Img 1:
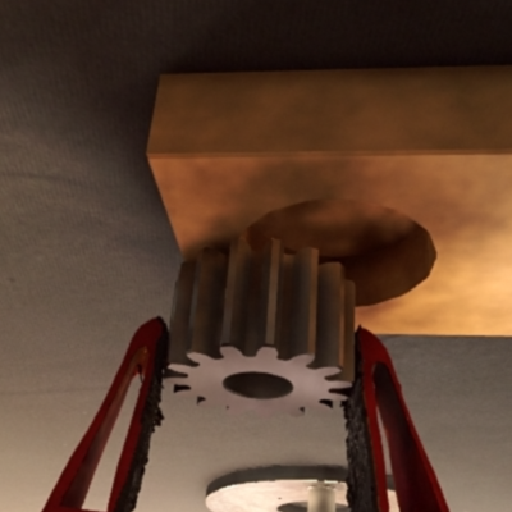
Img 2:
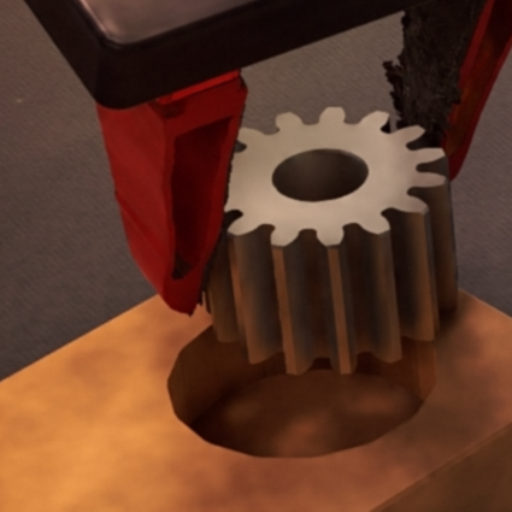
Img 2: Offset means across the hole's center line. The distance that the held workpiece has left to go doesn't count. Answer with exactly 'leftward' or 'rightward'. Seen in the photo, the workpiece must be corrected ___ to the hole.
leftward
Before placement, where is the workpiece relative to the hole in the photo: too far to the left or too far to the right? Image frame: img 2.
It's too far to the right.
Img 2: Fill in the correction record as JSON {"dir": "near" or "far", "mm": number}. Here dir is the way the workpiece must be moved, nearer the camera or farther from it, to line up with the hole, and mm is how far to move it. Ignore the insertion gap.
{"dir": "near", "mm": 18.8}
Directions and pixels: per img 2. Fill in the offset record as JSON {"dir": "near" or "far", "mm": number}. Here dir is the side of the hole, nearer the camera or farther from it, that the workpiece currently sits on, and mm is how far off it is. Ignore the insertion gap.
{"dir": "far", "mm": 18.8}
